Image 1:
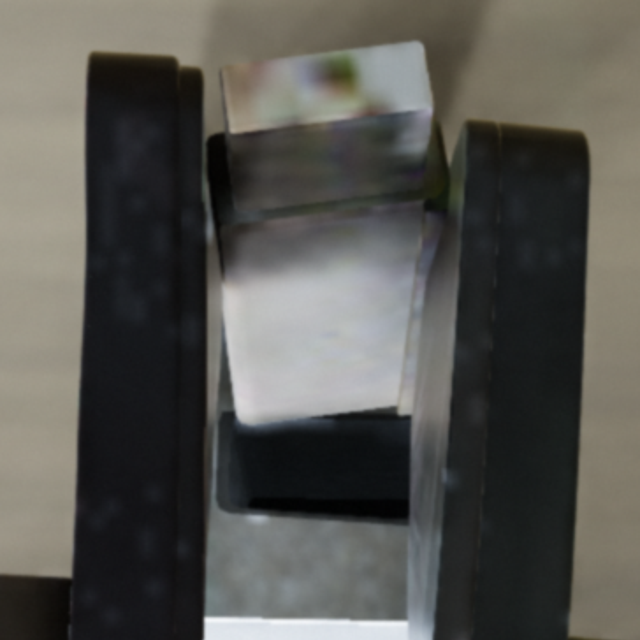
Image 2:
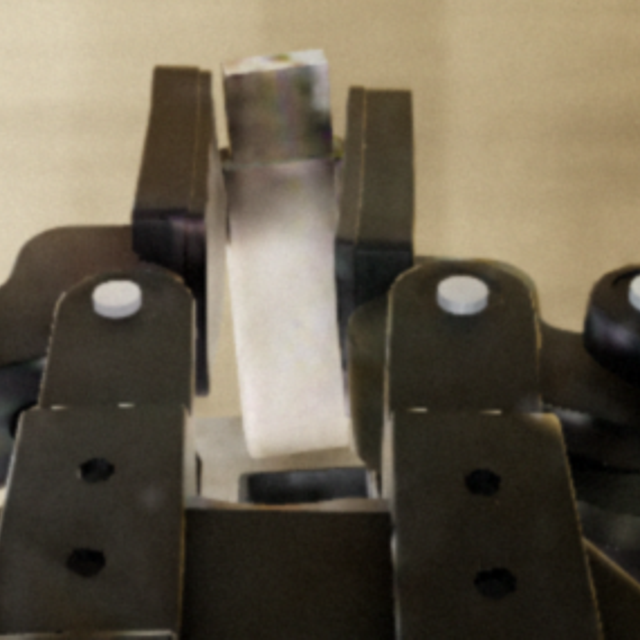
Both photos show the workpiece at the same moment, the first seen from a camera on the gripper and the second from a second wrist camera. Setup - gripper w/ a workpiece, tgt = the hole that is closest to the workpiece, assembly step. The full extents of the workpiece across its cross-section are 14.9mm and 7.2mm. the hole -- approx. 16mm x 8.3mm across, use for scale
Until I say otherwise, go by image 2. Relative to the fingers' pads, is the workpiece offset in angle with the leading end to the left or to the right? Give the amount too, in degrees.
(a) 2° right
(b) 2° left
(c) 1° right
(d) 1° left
a
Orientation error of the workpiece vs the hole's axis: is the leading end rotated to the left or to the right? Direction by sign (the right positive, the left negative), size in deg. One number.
-1
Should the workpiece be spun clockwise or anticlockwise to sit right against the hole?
clockwise
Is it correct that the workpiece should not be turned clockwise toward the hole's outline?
No
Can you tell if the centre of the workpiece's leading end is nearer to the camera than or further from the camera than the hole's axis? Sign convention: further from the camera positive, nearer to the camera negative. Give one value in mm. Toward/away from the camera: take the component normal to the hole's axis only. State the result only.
+6.2
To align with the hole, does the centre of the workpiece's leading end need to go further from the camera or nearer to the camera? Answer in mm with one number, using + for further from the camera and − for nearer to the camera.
-6.2
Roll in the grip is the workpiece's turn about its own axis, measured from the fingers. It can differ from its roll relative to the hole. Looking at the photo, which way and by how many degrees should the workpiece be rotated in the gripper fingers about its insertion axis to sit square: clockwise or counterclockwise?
clockwise, 9°
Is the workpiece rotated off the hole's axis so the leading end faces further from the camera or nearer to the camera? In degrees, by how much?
nearer, 2°
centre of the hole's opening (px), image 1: (327, 468)
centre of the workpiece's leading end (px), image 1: (324, 384)
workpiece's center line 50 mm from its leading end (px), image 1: (329, 114)
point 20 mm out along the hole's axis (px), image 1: (322, 401)
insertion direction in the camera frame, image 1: [0.05, 0.29, 0.96]
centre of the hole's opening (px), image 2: (308, 493)
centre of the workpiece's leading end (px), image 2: (303, 442)
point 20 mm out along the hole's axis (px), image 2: (295, 366)
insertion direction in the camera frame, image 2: [0.09, 0.85, 0.51]
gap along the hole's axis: 3.3 mm
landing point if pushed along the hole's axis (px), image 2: (305, 461)
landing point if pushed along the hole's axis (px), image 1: (324, 395)
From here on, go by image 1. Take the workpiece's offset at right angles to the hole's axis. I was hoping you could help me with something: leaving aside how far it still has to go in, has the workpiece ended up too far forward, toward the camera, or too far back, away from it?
back
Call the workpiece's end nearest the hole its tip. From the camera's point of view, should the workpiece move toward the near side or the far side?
Toward the near side.
